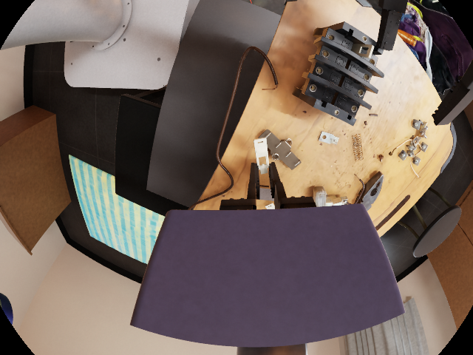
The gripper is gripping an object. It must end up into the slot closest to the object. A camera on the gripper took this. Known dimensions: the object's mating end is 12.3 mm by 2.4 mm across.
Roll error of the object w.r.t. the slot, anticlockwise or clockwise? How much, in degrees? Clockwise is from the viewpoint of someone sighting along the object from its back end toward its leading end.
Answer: Can't tell exactly from this view: somewhere between 0.0 deg and 36.0 deg anticlockwise. I'd look again from closer, or from another side.
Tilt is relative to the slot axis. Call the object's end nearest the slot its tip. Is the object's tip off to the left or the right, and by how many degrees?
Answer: The right, 13.2°
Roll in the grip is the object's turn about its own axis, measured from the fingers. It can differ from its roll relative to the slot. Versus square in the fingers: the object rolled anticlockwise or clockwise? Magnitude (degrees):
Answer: Can't tell exactly from this view: somewhere between 7.0 deg clockwise and 29.0 deg anticlockwise. A closer look or another angle would help.
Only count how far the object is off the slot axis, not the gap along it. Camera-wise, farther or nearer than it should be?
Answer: Farther
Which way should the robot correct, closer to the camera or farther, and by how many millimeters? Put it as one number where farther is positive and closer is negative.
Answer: -5.4 mm
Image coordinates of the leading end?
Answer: (264, 173)
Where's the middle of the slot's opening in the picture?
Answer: (263, 186)
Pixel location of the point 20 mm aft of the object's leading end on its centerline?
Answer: (262, 156)
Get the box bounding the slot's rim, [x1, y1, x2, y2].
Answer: [256, 184, 269, 187]
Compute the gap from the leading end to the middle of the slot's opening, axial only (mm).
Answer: 12.7 mm
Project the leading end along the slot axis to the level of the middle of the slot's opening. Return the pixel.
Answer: (262, 183)
